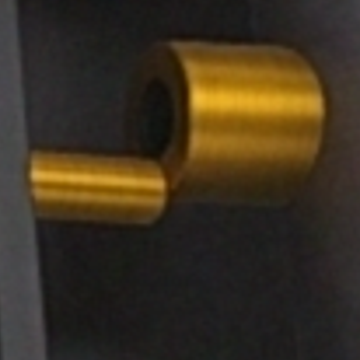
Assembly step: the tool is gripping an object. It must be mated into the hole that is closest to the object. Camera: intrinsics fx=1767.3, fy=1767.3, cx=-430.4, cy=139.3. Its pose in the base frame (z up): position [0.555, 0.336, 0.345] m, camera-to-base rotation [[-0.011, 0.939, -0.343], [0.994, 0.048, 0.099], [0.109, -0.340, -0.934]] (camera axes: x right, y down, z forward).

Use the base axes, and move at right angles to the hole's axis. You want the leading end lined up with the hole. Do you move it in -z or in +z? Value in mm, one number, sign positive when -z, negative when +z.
-2
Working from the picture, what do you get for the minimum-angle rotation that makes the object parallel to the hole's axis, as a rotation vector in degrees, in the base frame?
[5, 0, 0]
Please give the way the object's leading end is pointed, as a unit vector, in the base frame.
[0.00, 1.00, -0.07]
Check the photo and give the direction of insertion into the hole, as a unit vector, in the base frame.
[0.00, 1.00, 0.01]
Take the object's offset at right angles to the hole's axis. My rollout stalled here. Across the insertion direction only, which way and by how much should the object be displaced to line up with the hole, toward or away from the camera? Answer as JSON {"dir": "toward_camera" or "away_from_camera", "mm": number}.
{"dir": "away_from_camera", "mm": 2}
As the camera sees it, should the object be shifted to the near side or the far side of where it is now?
the far side
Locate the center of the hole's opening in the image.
(155, 120)
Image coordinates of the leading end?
(154, 192)
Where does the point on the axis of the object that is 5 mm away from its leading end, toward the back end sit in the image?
(116, 189)
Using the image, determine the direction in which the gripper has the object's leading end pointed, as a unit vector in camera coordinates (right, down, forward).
[0.98, 0.07, 0.17]
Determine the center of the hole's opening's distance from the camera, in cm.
23.4 cm
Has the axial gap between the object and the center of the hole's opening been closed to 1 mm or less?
yes
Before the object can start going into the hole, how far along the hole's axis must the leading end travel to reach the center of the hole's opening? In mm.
1 mm
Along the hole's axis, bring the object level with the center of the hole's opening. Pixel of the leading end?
(157, 192)
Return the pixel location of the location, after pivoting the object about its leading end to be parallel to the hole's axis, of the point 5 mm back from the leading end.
(115, 190)
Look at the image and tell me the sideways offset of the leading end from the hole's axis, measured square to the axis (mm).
9
